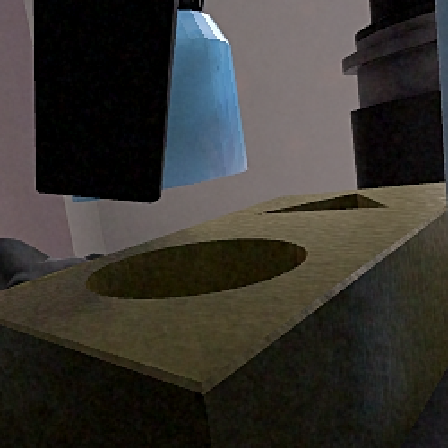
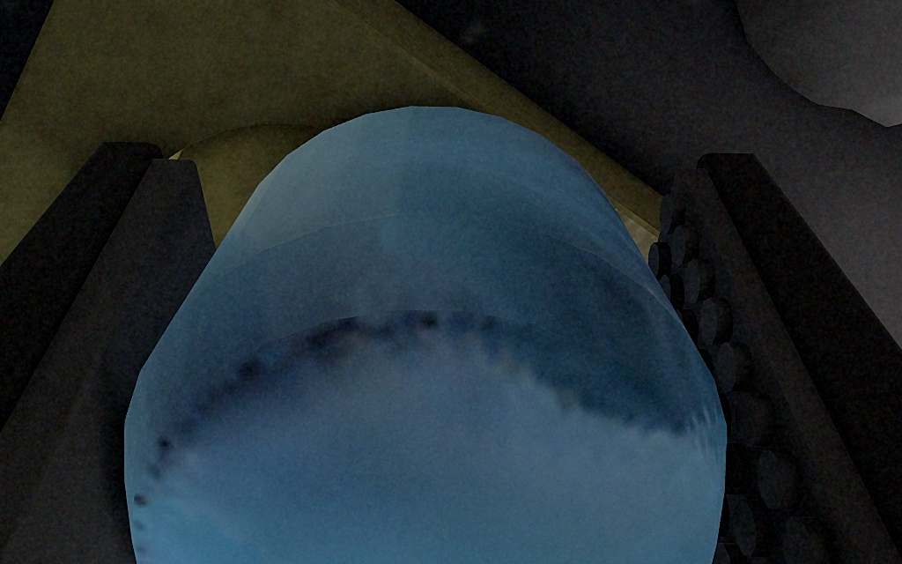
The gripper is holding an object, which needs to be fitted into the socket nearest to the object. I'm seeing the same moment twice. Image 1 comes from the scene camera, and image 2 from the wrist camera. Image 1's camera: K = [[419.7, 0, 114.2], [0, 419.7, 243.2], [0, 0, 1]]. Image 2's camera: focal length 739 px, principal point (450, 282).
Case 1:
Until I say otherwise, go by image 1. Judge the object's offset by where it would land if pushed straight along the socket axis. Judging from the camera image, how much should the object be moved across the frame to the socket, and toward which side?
4 mm toward the right

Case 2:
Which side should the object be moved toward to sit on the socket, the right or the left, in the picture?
right
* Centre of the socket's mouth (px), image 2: (296, 297)
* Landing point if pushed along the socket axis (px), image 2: (430, 248)
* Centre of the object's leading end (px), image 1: (158, 185)

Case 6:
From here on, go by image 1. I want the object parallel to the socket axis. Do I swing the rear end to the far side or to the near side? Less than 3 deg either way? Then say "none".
none
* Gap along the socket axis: 15 mm
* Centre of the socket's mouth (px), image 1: (190, 263)
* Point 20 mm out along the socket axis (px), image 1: (174, 157)

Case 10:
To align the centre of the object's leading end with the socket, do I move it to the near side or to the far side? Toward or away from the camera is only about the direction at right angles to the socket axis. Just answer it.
Near side

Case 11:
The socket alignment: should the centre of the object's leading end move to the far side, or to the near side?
Near side
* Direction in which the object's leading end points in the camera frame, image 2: [-0.02, -0.44, 0.90]
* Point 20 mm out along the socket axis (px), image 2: (261, 398)
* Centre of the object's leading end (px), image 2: (430, 312)
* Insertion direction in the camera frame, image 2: [-0.03, -0.44, 0.90]
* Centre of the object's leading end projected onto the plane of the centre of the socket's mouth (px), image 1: (168, 250)
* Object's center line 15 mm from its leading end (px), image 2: (429, 406)

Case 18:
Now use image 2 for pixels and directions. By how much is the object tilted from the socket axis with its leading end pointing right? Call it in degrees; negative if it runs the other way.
1
